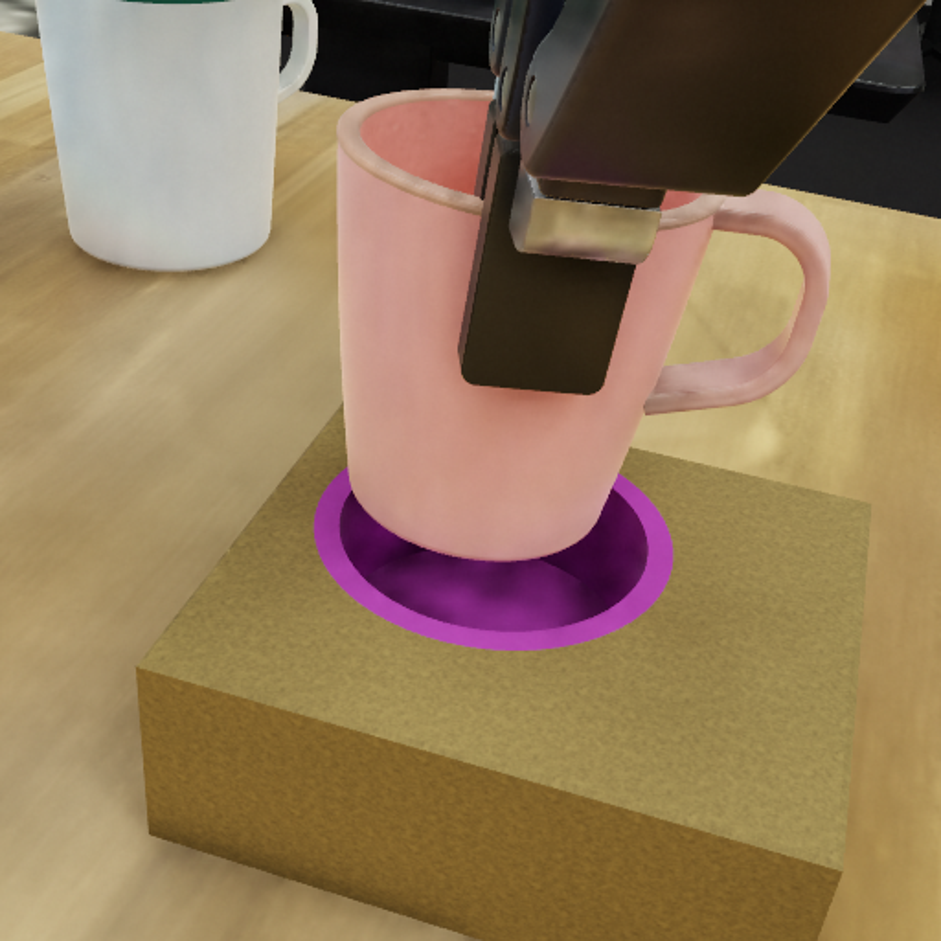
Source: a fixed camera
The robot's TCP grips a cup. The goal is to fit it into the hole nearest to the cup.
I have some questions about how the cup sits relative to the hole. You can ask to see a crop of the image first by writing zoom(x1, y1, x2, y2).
zoom(120, 160, 700, 740)
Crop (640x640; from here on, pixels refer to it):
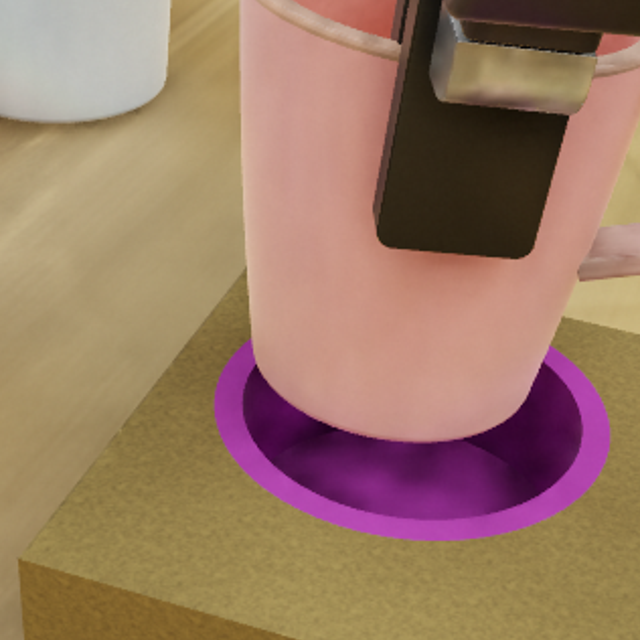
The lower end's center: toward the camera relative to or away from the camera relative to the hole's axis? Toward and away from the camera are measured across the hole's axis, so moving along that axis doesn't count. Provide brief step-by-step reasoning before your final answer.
Lower end at (390, 365), hole at (413, 406)
Gap along the axis ≈ 5.6 mm
Pushed straight in, it lands at (388, 392)
Its miss has a component of 11.5 px away from the camera
Scale that way ≈ 3.45 px/mm
Offset = 11.5 / 3.45 = 3.3 mm
Answer: away
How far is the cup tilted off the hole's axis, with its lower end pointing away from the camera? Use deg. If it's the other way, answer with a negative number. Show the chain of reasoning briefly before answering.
If it were straight, the cup would be seen about 55° from end-on
It's seen about 58° from end-on
Its tail end leans 58 - 55 = 3° away from the camera, so its lower end points toward the camera
Answer: -3
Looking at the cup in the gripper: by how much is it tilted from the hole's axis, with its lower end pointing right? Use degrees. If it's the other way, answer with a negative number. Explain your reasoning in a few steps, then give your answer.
Lower end at (390, 365)
20 mm back along its center line: (408, 262)
If it were straight, that would be at (401, 265)
The difference has a component of 6.8 px right
At about 6.15 px/mm, that's 6.8 / 6.15 = 1.1 mm
Its tail end leans asin(1.1 / 20) = 3° that way, so its lower end points left
Answer: -3
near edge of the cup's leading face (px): (381, 444)
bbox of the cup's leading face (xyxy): [252, 295, 527, 447]
